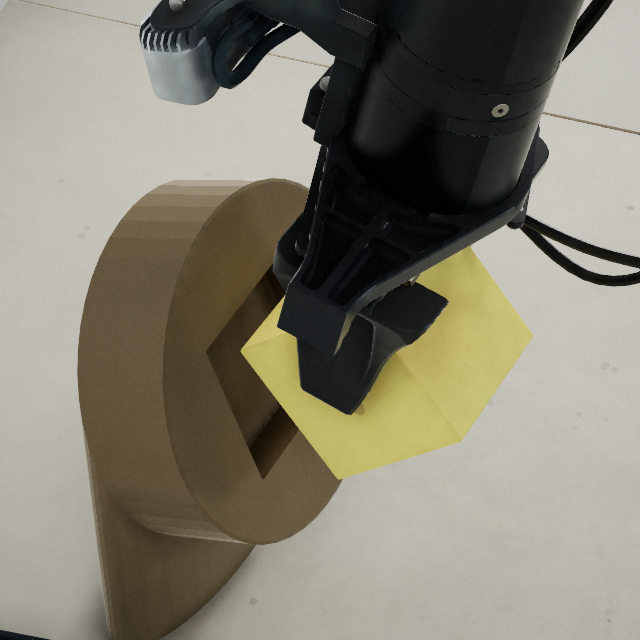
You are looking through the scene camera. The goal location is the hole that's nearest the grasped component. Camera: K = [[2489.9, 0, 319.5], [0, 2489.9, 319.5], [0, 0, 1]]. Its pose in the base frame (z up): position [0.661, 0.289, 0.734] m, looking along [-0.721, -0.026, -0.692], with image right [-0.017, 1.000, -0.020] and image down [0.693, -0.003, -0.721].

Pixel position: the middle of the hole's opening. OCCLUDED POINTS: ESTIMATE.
(275, 361)
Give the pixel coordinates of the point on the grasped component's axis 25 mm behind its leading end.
(377, 346)
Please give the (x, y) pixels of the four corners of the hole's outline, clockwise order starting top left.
(287, 243), (340, 371), (262, 480), (205, 351)
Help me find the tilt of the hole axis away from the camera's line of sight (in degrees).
55.3 degrees
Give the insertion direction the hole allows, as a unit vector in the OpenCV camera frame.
[-0.83, -0.04, 0.55]
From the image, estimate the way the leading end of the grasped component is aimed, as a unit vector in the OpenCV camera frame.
[-0.68, 0.27, 0.69]
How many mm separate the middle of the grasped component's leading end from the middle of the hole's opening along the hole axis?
22.6 mm
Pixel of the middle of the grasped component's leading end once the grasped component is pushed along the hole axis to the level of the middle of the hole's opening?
(275, 361)
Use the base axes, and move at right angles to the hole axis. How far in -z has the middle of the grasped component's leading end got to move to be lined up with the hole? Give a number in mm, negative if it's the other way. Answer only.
-0.2
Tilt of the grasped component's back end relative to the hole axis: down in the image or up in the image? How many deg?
Up, 17.1 degrees
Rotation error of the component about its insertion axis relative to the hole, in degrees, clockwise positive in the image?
+3.1
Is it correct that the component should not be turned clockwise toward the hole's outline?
Yes
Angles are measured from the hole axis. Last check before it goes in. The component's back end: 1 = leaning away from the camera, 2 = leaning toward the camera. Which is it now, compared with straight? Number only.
2
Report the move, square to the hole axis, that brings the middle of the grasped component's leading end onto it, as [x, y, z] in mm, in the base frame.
[0.1, -0.1, 0.2]
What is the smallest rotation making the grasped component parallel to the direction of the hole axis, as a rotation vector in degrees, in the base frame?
[-19, 10, -2]
